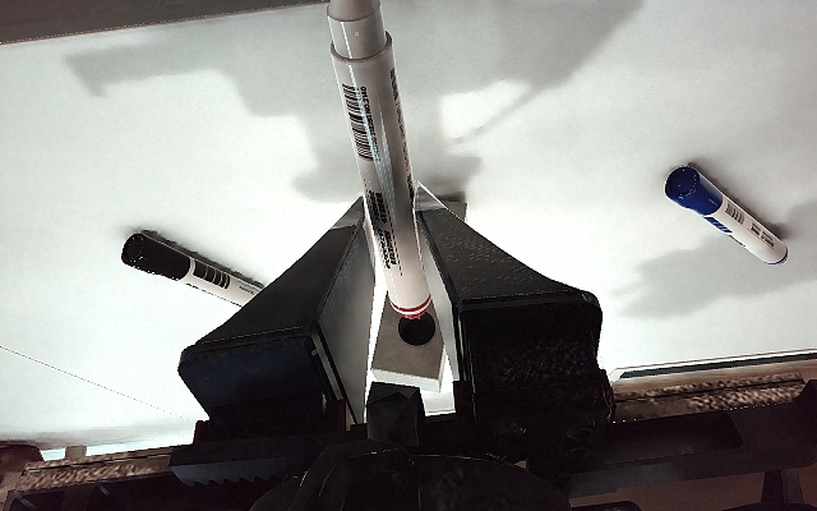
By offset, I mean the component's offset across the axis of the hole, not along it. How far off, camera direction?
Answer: 3 mm too close to the camera.
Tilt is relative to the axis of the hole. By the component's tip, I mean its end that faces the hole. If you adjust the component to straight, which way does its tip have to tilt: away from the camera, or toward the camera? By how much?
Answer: Away from the camera, 13 degrees
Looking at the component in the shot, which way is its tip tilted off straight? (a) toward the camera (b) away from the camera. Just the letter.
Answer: a
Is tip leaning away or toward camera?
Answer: toward
